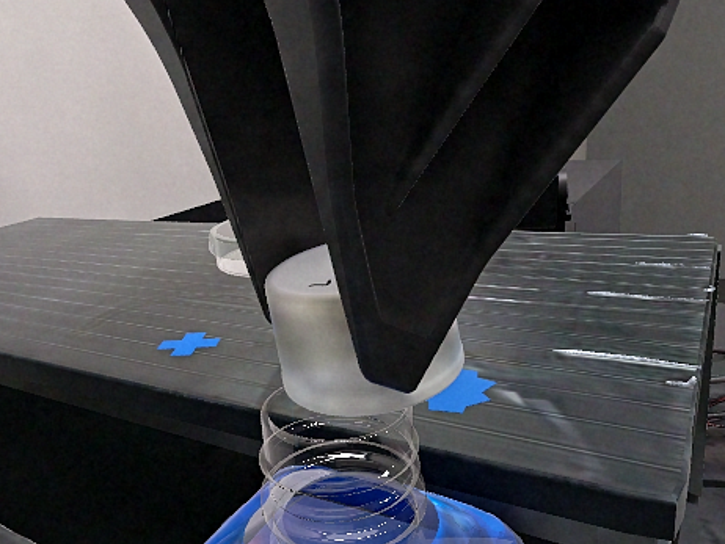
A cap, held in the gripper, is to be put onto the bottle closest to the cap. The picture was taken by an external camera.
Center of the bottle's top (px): (335, 403)
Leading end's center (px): (371, 367)
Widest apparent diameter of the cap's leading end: 182 px
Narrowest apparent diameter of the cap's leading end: 86 px
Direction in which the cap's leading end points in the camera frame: [0.21, 0.92, 0.32]
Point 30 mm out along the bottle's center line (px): (322, 274)
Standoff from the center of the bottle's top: 0.006 m
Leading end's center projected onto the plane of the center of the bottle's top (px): (373, 391)
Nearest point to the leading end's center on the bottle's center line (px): (332, 378)

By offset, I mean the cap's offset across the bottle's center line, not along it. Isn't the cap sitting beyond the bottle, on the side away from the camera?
Yes

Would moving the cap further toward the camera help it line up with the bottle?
Yes

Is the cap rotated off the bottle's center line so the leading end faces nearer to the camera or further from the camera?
Further

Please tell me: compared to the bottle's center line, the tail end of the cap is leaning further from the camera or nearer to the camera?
Nearer

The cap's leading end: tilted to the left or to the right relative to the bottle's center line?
Right
